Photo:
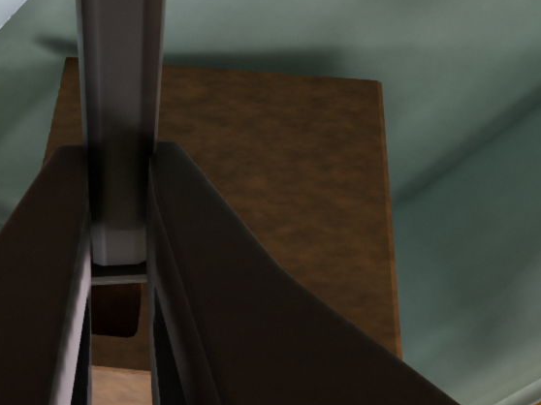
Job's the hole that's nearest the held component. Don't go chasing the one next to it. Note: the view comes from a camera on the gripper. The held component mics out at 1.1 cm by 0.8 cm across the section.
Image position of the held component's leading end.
[106, 255]
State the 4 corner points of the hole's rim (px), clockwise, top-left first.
[50, 269], [143, 278], [136, 338], [38, 329]
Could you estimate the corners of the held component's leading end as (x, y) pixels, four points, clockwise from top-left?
[58, 226], [150, 221], [155, 284], [60, 290]
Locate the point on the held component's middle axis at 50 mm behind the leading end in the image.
[101, 12]
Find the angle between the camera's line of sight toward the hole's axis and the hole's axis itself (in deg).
36°
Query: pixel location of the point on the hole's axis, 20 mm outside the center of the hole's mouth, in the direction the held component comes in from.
[89, 201]
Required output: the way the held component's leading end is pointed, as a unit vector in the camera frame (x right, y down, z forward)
[0.00, 0.50, 0.86]
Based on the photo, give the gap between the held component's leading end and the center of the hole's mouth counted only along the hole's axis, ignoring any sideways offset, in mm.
14.3 mm
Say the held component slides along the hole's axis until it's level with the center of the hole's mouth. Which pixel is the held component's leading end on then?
[107, 325]
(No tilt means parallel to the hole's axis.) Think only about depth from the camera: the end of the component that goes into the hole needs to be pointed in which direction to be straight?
Toward the camera
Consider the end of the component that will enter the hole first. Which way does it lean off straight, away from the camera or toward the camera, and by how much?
Away from the camera, 16°
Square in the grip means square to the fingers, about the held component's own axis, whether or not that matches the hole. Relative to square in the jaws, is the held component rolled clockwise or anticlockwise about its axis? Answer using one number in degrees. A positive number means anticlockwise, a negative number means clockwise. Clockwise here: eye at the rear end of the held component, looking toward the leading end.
2
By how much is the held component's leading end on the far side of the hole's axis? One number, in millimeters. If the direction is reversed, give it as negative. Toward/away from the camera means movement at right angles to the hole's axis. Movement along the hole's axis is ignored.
-3.5
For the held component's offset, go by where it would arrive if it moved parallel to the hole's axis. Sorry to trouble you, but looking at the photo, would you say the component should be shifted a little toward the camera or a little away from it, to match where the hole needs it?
away
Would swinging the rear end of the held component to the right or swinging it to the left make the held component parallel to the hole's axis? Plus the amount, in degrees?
0°
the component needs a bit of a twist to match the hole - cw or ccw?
cw
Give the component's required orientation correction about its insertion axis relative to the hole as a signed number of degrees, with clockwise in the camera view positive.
10°
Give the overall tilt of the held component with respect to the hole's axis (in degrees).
16°
